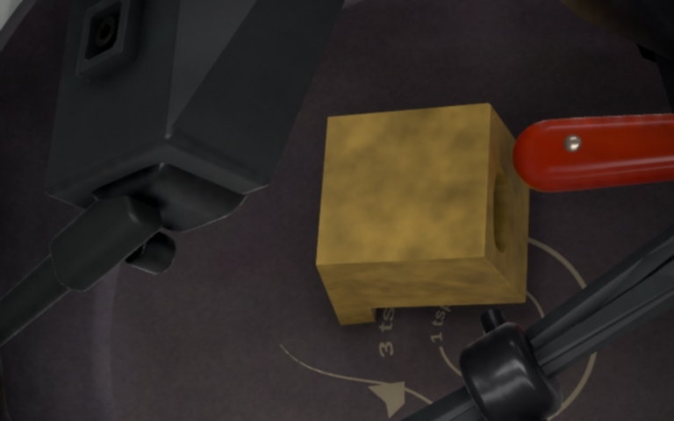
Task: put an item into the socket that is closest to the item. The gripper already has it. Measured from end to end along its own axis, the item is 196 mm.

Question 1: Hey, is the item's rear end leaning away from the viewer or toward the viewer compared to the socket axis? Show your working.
If it were straight, the item would be seen about 75° from end-on
It's seen about 77° from end-on
Its rear end leans 77 - 75 = 2° away from the viewer, so its leading end points toward the viewer
Answer: Away

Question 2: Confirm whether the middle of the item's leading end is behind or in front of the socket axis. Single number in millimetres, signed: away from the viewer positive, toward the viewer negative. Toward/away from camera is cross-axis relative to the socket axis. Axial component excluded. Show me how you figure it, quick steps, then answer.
Leading end at [513, 158], socket at [500, 209]
Gap along the axis ≈ 2.7 mm
Pushed straight in, it lands at [503, 159]
Its miss has a component of 5.7 px away from the viewer
Scale that way ≈ 1.01 px/mm
Offset = 5.7 / 1.01 = 5.6 mm
Answer: 5.6

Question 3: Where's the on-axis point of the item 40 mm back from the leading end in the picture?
[666, 146]

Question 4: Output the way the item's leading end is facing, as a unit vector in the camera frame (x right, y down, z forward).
[-0.94, 0.06, 0.34]

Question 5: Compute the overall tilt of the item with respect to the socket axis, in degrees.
2°
